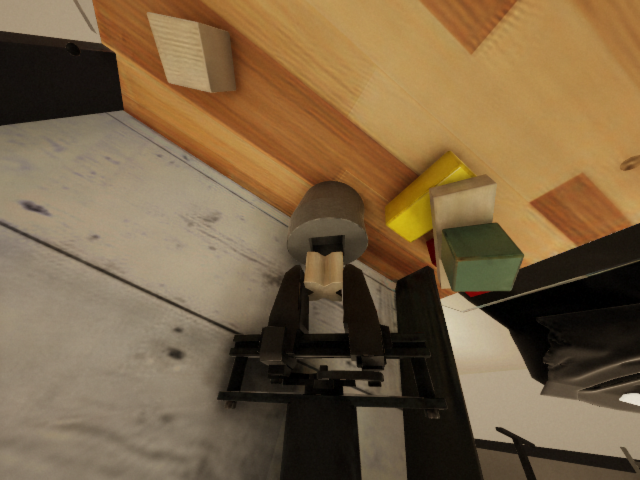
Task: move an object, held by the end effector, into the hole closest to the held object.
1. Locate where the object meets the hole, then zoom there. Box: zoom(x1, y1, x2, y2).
zoom(260, 200, 370, 310)
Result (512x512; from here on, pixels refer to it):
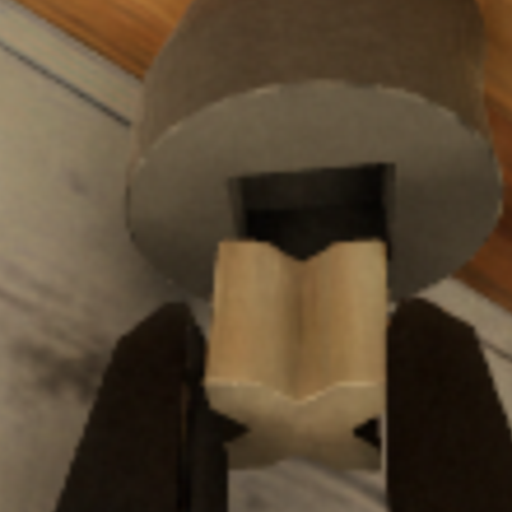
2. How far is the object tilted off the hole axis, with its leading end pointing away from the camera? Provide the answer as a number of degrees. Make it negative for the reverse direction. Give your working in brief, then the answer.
Leading end at [301, 289]
20 mm back along its center line: [299, 402]
If it were straight, that would be at [308, 407]
The difference has a component of 5.4 px nearer to the camera
At about 3.13 px/mm, that's 5.4 / 3.13 = 1.7 mm
Its rear end leans asin(1.7 / 20) = 5° that way, so its leading end points further from the camera
=> 5
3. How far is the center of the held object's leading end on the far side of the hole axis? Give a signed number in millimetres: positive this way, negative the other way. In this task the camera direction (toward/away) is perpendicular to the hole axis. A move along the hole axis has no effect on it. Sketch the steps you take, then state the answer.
Leading end at [301, 289], hole at [314, 221]
Gap along the axis ≈ 18.2 mm
Pushed straight in, it lands at [296, 200]
Its miss has a component of 21.9 px nearer to the camera
Scale that way ≈ 3.55 px/mm
Offset = 21.9 / 3.55 = 6.2 mm
=> -6.2
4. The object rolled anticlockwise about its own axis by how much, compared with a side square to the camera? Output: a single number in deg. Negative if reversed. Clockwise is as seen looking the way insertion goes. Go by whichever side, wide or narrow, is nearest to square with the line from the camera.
1
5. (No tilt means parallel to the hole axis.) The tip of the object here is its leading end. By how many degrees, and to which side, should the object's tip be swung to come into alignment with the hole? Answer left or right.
4 degrees, left
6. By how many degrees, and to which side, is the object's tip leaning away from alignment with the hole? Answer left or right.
4 degrees, right
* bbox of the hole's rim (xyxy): [224, 162, 395, 272]
